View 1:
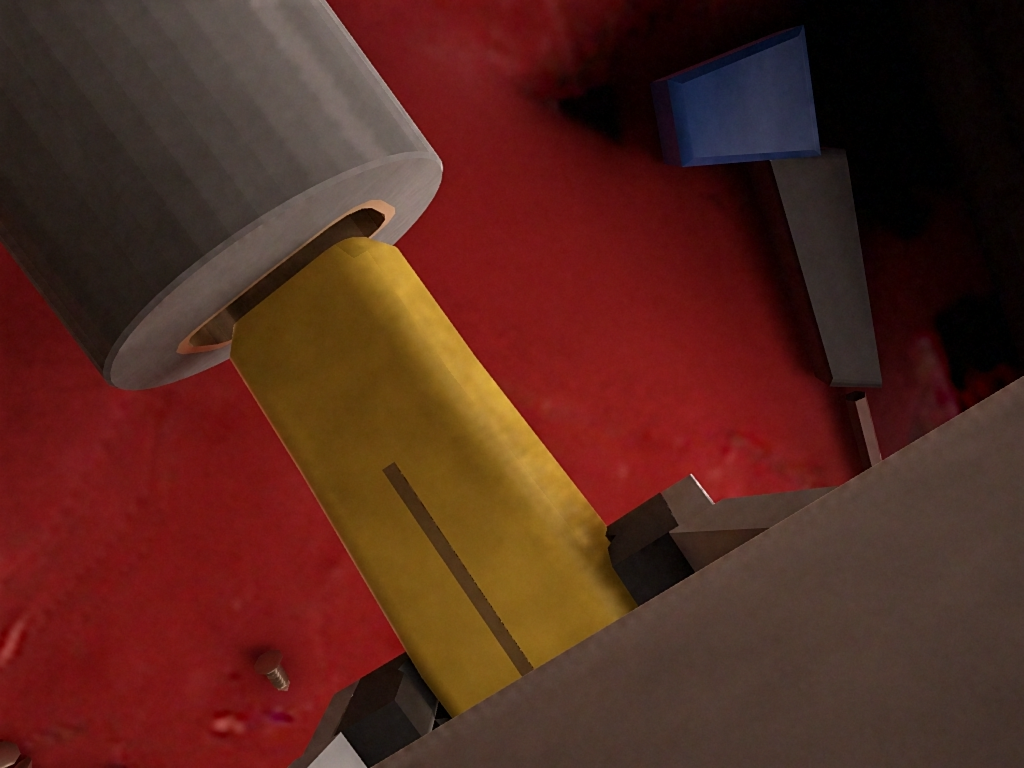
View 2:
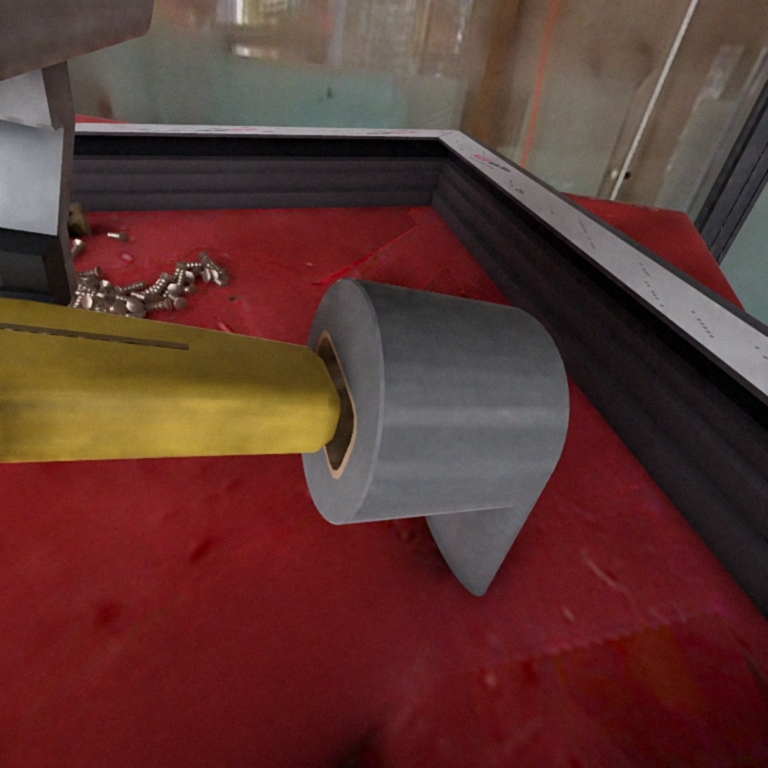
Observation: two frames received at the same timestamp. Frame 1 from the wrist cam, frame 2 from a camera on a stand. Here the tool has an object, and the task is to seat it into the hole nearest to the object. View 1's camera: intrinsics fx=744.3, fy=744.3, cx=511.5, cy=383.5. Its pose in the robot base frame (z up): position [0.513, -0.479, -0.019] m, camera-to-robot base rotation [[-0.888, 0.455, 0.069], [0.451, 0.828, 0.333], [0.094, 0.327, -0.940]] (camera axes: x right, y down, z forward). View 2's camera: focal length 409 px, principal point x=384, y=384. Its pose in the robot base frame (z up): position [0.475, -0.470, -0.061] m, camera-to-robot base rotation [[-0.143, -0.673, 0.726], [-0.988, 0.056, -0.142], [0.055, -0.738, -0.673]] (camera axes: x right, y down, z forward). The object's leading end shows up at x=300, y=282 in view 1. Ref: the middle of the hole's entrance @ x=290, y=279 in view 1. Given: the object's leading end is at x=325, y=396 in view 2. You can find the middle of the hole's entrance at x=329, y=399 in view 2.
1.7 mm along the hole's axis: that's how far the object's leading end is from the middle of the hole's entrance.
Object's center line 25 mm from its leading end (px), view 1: x=401, y=432
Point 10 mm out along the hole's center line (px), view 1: x=332, y=337
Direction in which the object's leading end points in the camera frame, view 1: [-0.55, -0.83, -0.04]
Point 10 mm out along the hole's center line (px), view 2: x=284, y=397
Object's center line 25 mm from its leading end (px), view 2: x=200, y=387
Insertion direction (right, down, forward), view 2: [0.90, 0.05, 0.44]
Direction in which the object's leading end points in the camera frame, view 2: [0.91, 0.08, 0.40]
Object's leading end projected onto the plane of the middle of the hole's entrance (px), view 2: x=333, y=397
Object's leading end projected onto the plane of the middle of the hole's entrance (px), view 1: x=293, y=272
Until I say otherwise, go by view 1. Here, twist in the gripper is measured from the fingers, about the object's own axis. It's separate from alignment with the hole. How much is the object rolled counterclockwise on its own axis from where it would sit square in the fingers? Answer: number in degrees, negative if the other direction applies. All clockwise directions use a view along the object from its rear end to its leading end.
12
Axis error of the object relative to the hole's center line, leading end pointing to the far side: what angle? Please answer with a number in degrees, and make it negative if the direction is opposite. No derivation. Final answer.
-1
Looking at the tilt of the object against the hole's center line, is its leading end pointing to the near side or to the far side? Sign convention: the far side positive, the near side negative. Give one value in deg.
-1
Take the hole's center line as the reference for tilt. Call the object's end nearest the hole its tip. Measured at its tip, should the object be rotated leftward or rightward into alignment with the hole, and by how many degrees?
Leftward, 2°
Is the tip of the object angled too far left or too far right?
Too far right
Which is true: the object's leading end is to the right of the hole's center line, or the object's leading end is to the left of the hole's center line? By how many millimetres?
0.9 mm right
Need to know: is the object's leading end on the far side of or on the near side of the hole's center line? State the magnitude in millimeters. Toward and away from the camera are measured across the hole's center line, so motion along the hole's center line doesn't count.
2.3 mm to the near side
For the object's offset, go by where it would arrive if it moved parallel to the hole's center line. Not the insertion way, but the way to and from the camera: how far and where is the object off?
2.3 mm too close to the camera
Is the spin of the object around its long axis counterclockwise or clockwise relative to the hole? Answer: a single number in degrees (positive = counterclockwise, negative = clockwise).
11
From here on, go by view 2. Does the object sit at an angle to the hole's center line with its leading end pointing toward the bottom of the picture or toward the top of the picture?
Down
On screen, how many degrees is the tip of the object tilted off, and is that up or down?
2°, down
